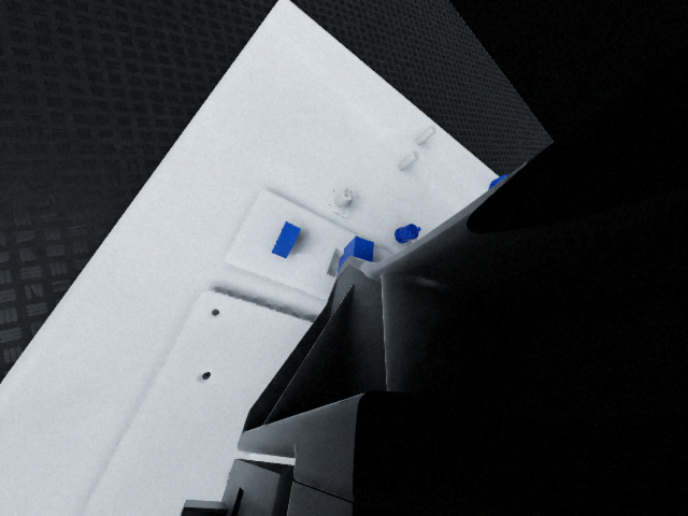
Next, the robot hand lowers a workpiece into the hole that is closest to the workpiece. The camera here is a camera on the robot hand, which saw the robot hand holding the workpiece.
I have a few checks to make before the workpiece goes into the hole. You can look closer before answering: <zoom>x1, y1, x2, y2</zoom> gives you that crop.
<zoom>260, 220, 370, 330</zoom>
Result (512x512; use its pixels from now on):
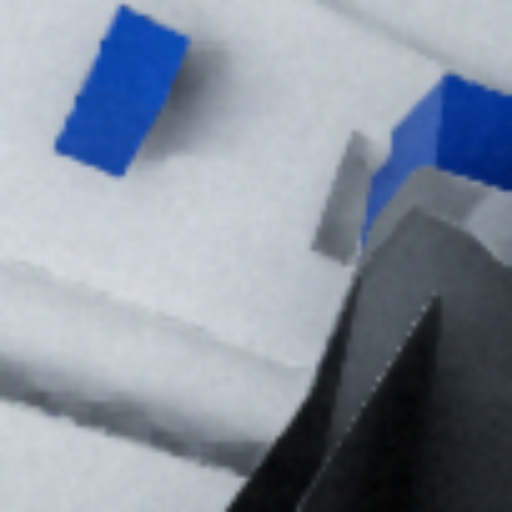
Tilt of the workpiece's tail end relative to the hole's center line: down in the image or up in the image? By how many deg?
Up, 13°
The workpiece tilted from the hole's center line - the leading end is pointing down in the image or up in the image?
Down
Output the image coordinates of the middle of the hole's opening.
[363, 201]
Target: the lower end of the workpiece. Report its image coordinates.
[390, 238]
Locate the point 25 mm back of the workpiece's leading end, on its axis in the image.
[475, 170]
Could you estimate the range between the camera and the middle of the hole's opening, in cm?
13.7 cm
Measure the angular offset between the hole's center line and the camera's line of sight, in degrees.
24°
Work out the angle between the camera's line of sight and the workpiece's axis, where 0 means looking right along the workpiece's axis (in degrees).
30°
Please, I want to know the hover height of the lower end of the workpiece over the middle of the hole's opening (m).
0.0049 m
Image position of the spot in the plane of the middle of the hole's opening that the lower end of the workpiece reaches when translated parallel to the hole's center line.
[377, 241]
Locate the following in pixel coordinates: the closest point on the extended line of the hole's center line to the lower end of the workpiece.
[376, 197]
